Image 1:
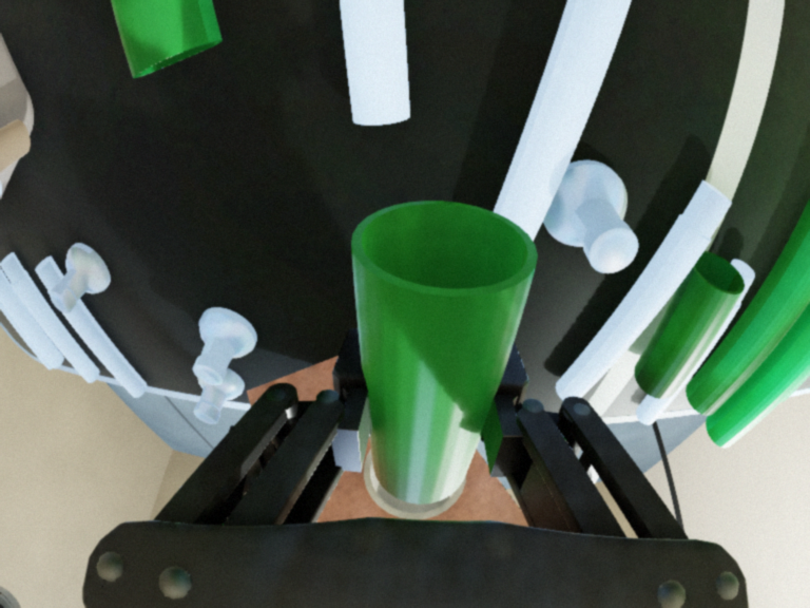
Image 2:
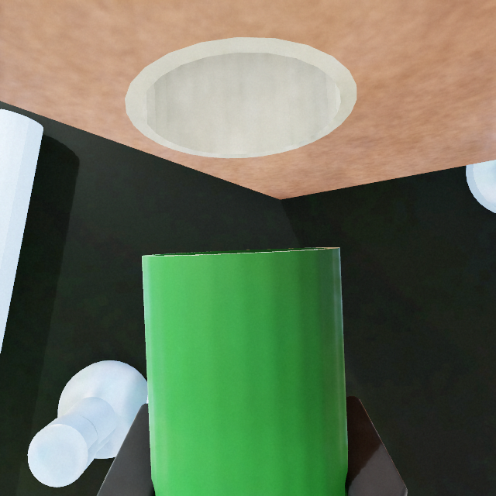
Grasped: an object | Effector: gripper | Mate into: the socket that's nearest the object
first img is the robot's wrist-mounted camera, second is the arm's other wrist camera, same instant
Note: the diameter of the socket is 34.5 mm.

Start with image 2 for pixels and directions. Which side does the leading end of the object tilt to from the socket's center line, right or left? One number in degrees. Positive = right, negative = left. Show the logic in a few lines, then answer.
Leading end at (241, 251)
30 mm back along its center line: (249, 437)
If it were straight, that would be at (251, 445)
The difference has a component of 2.3 px left
At about 6.35 px/mm, that's 2.3 / 6.35 = 0.4 mm
Its back end leans asin(0.4 / 30) = 1° that way, so its leading end points right
Answer: 1
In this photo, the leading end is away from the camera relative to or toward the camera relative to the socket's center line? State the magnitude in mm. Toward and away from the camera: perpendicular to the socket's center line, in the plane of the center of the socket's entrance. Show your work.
Image 2: leading end at (241, 251), socket at (242, 118)
Image 1: leading end at (420, 460), socket at (415, 470)
Let g be the gap along the axis, d the offset away from image 2's camera, and s the offset to the right in image 2
s ≈ -1.3 mm
In image 2 it looks 19.5 mm out along the axis: 0.89 g + 0.45 d + 0.01 s = 19.5
In image 1 it looks 3.5 mm out along the axis: 0.34 g + 0.94 d - 0.01 s = 3.5
Solving: g = 24.5 mm, d = -5.2 mm
Answer: Toward, 5.2 mm
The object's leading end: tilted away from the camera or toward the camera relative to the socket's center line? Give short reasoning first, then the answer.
If it were straight, the object would be seen about 87° from end-on
It's seen about 91° from end-on
Its back end leans 91 - 87 = 4° away from the camera, so its leading end points toward the camera
Answer: Toward
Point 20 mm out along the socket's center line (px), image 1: (416, 450)
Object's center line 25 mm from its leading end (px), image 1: (425, 420)
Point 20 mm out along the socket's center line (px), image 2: (248, 227)
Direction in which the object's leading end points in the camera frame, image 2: [-0.04, -1.00, -0.01]
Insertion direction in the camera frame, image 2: [-0.05, -1.00, 0.07]
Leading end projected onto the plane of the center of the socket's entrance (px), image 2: (233, 104)
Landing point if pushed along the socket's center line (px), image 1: (417, 483)
